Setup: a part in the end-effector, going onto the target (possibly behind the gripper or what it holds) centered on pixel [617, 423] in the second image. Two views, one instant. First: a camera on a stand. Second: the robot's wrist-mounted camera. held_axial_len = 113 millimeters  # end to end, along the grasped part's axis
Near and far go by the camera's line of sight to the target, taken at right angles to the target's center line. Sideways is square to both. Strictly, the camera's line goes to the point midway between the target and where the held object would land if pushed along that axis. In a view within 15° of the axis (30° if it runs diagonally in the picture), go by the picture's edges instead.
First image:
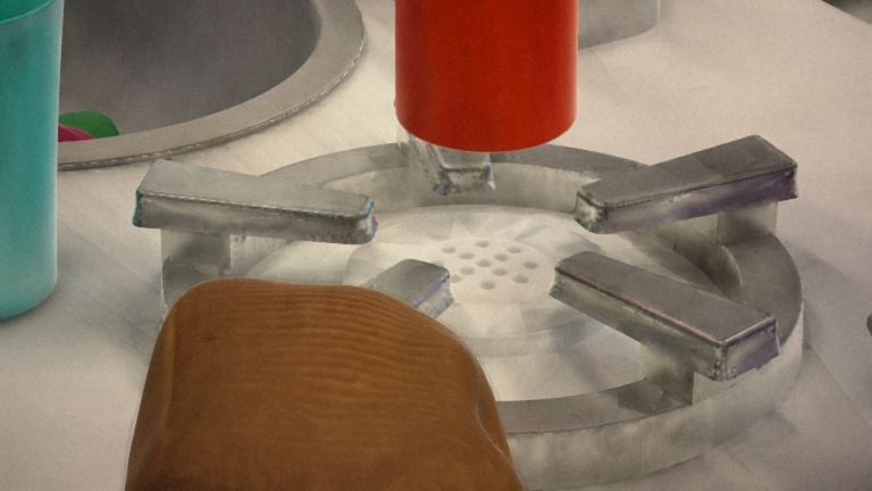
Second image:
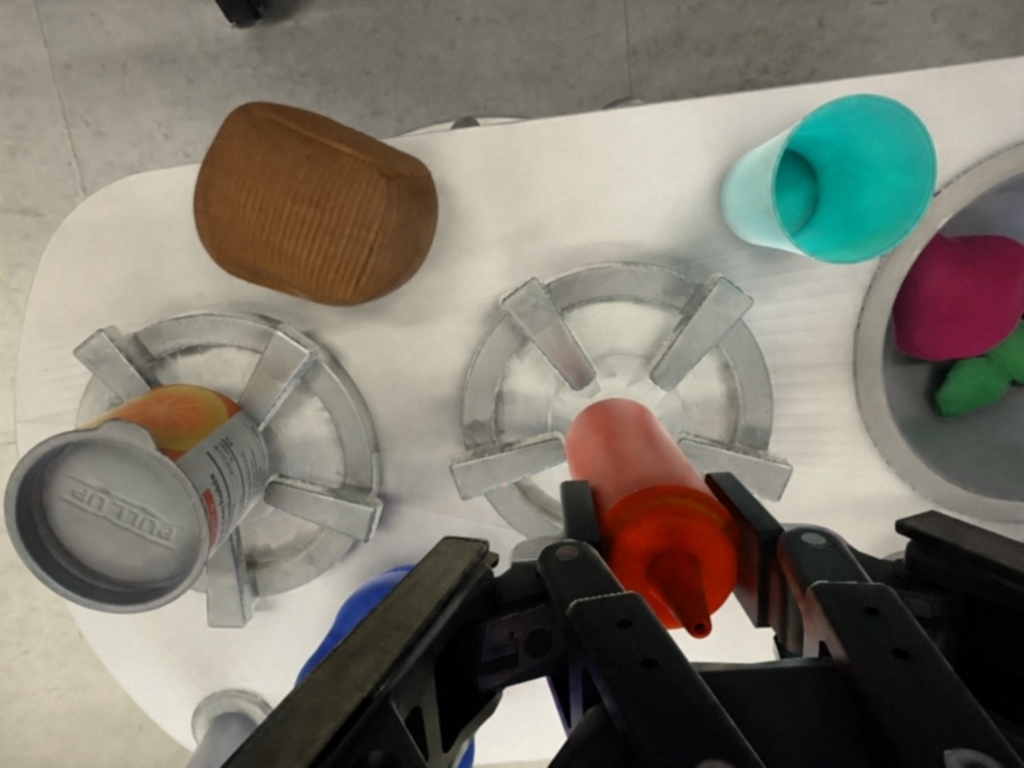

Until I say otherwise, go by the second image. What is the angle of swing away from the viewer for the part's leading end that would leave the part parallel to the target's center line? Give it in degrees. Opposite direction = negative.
-1

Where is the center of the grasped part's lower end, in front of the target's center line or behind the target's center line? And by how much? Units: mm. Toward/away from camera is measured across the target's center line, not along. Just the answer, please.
in front, 5.3 mm

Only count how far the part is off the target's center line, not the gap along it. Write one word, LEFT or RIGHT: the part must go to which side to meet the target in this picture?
RIGHT

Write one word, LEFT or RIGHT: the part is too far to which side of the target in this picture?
LEFT

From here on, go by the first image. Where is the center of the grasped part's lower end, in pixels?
(486, 116)

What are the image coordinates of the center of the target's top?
(481, 263)

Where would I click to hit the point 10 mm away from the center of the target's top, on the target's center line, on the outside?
(482, 219)

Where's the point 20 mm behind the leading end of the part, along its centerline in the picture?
(486, 21)

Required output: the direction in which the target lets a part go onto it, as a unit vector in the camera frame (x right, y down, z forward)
[-0.02, 0.89, 0.45]

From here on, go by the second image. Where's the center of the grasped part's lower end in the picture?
(614, 444)

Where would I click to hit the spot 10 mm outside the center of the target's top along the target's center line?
(620, 431)

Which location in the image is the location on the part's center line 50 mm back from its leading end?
(638, 498)

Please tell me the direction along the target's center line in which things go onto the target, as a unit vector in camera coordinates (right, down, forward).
[0.02, -0.23, 0.97]

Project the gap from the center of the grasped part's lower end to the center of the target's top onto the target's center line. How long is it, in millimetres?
35.8 mm

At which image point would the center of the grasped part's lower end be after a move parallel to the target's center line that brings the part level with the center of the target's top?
(602, 416)

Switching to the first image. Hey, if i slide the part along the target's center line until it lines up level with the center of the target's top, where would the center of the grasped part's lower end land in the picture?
(482, 278)
